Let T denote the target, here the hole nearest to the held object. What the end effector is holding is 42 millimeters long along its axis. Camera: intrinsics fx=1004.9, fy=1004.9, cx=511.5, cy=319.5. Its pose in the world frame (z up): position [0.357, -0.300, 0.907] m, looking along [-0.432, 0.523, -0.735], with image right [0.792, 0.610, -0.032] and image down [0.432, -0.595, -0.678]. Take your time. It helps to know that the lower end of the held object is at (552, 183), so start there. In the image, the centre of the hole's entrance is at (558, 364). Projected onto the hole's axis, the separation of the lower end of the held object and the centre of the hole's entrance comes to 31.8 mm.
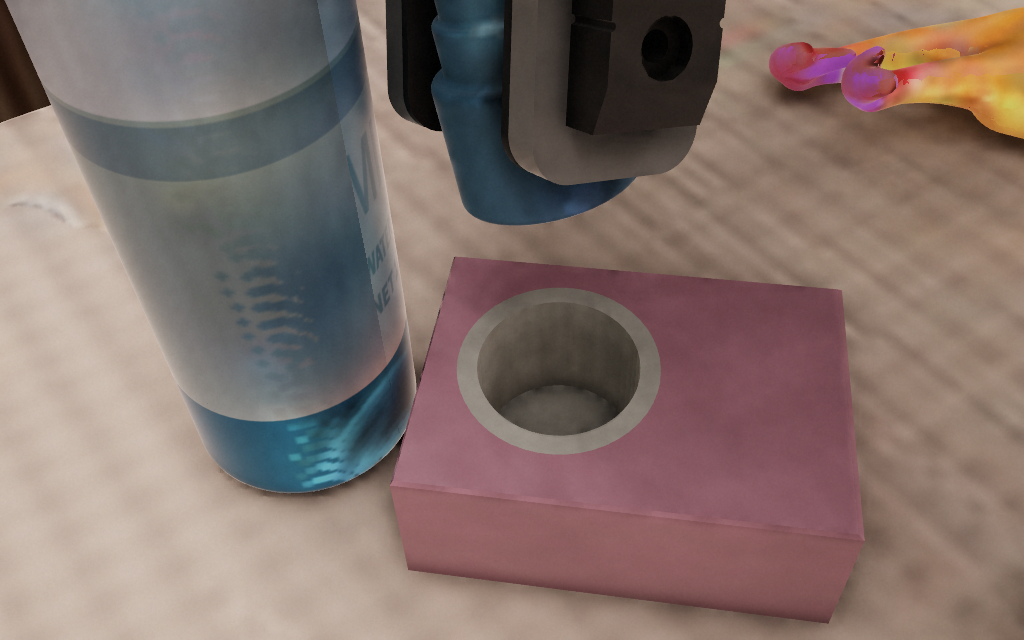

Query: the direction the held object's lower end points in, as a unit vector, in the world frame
[0.33, -0.10, -0.94]
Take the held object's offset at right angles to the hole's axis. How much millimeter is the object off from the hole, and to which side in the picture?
0.9 mm to the left
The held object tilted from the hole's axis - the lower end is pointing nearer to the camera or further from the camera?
Nearer
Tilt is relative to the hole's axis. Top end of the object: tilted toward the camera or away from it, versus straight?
Away
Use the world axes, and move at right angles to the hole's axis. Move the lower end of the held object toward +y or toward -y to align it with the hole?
-y
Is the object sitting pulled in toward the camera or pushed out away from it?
Pushed out away from the camera, 4.0 mm.
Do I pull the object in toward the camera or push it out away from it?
Pull it in toward the camera, 4.0 mm.
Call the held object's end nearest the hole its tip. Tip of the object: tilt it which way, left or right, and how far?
12° to the left
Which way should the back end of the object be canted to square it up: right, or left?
It should be canted right.
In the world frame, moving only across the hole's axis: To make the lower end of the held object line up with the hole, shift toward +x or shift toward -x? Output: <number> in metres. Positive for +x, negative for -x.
0.0031
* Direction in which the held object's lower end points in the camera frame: [0.23, 0.84, 0.49]
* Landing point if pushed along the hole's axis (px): (552, 345)
